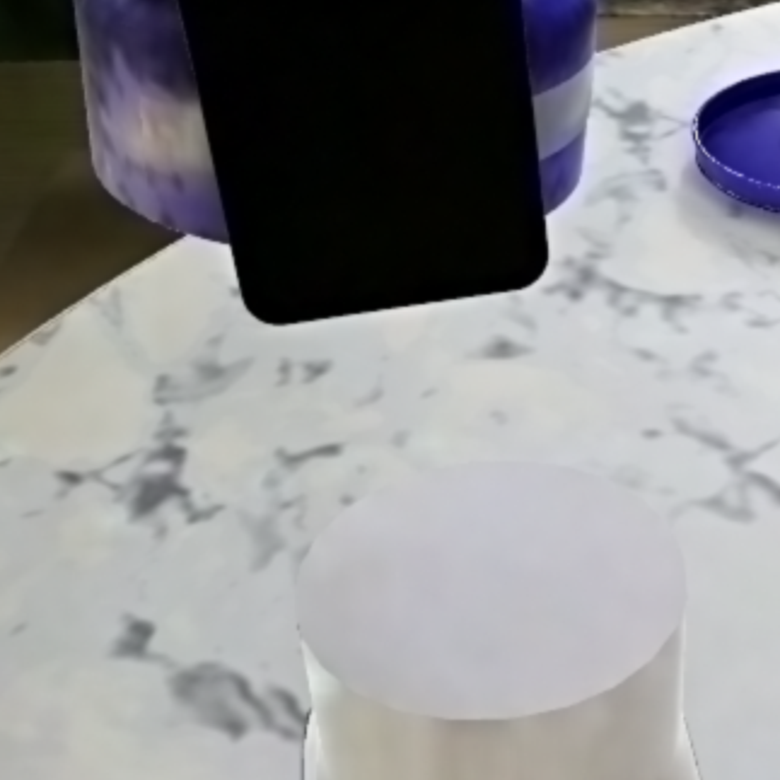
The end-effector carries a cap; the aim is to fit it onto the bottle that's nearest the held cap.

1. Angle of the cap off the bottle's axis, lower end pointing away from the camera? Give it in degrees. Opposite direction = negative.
-4.1

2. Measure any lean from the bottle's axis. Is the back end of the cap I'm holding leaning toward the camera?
No.
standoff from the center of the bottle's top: 36 mm
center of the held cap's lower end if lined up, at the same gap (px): (457, 219)
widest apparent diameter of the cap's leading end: 490 px
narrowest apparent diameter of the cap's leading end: 192 px
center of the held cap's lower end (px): (341, 155)

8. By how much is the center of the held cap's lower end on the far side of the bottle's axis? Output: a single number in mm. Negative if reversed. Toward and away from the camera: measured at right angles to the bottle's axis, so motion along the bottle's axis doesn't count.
13

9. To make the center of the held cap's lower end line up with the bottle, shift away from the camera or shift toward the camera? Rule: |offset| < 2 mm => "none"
toward
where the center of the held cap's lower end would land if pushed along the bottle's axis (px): (389, 502)

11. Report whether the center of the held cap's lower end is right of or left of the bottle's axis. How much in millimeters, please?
9 mm left

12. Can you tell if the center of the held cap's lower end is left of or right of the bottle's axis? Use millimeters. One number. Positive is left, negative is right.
9
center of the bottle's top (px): (488, 577)

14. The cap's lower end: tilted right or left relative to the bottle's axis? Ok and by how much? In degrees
6.4 deg left
